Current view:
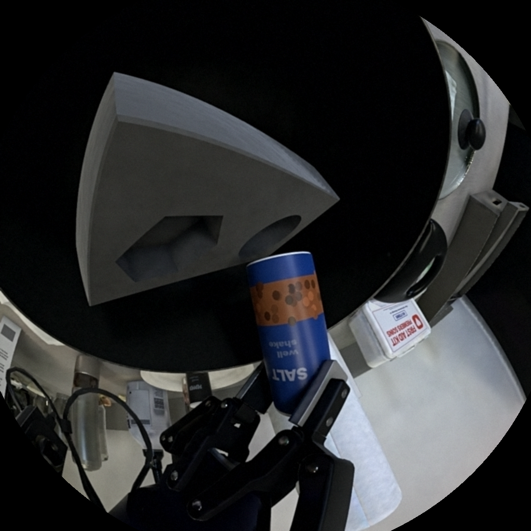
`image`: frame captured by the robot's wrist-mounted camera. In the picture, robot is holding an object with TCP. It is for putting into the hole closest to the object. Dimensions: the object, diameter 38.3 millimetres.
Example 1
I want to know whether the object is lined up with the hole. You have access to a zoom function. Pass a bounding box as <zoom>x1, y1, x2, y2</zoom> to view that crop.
<zoom>150, 170, 400, 420</zoom>
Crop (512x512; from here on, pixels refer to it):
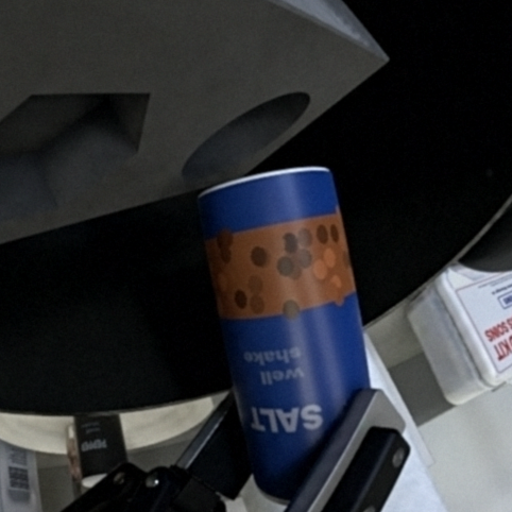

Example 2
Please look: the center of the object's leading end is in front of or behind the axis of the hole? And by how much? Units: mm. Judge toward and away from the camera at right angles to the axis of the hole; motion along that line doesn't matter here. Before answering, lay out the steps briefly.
Leading end at (263, 184), hole at (247, 138)
Gap along the axis ≈ 14.7 mm
Pushed straight in, it lands at (236, 142)
Its miss has a component of 2.7 px toward the viewer
Scale that way ≈ 0.9 px/mm
Offset = 2.7 / 0.9 = 3.0 mm
Answer: In front, 3.0 mm

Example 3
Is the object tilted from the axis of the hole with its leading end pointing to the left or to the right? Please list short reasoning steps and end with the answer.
Leading end at (263, 184)
50 mm back along its center line: (297, 358)
If it were straight, that would be at (356, 335)
The difference has a component of 62.0 px to the left
At about 3.57 px/mm, that's 62.0 / 3.57 = 17.4 mm
Its back end leans asin(17.4 / 50) = 20° that way, so its leading end points to the right
Answer: Right

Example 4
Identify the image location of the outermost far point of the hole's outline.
(255, 153)

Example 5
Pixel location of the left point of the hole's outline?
(184, 179)

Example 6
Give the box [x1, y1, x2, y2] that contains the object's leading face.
[196, 166, 330, 200]

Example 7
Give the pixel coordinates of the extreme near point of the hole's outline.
(235, 118)

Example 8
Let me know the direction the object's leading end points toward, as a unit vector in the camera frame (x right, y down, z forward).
[-0.19, -0.97, 0.14]
